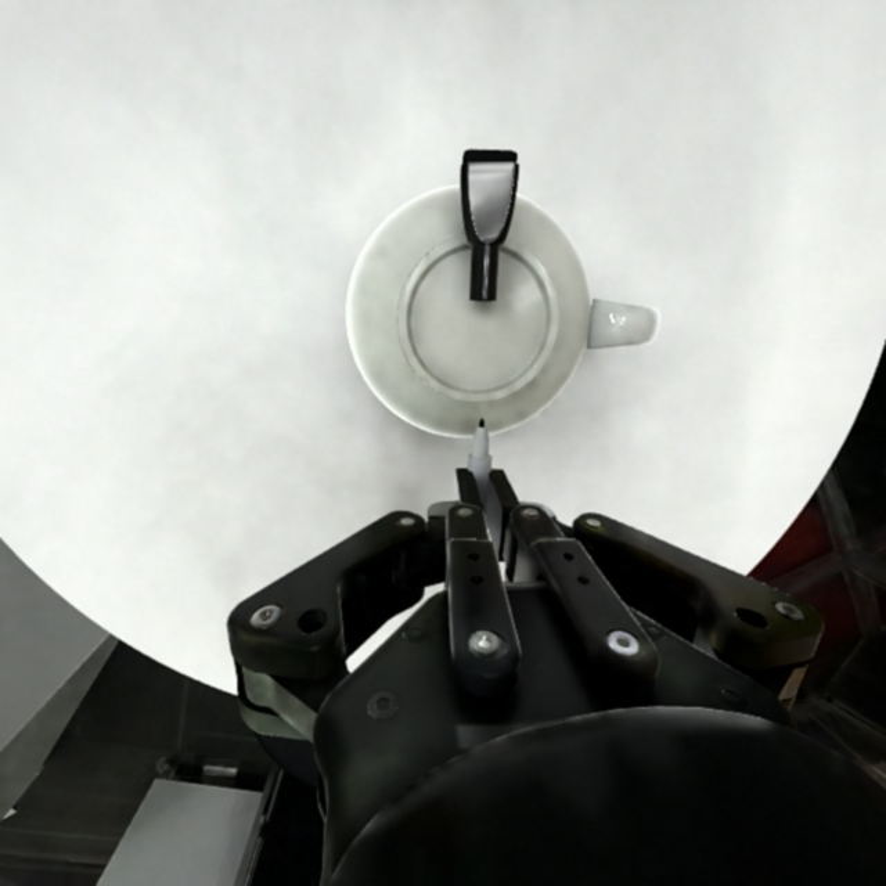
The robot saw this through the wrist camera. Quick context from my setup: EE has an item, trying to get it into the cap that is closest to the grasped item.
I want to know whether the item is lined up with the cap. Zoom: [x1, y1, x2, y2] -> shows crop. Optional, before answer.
[370, 260, 610, 500]
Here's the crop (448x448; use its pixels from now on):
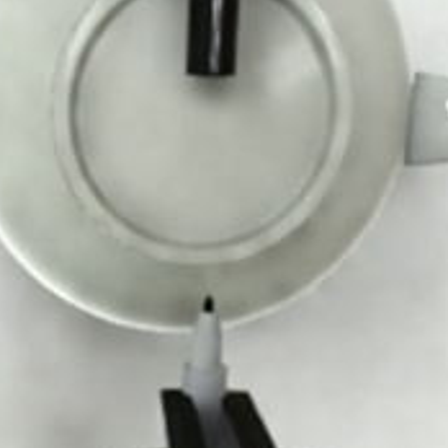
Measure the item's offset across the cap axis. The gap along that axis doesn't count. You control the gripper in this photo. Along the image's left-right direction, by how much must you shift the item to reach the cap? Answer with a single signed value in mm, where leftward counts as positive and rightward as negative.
+2.0 mm
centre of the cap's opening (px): (210, 76)
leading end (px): (209, 293)
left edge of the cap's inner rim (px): (191, 75)
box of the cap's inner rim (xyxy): [191, 75, 229, 76]
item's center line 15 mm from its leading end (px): (205, 361)
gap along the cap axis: 44.2 mm
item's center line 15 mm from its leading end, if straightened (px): (205, 359)
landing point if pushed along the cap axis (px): (220, 76)
